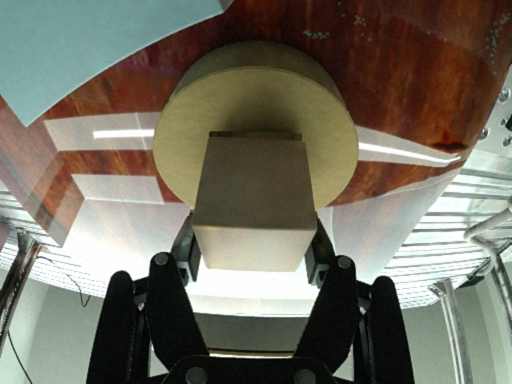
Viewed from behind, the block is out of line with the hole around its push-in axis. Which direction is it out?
Clockwise
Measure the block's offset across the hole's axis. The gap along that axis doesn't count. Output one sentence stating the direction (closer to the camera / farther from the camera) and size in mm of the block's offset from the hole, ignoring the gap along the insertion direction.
The block is 3 mm closer to the camera.
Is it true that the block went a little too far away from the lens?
No
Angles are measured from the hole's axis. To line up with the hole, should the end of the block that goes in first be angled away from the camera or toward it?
away
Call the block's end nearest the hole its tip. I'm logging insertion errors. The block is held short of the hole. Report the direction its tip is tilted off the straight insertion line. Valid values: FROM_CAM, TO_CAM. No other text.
TO_CAM
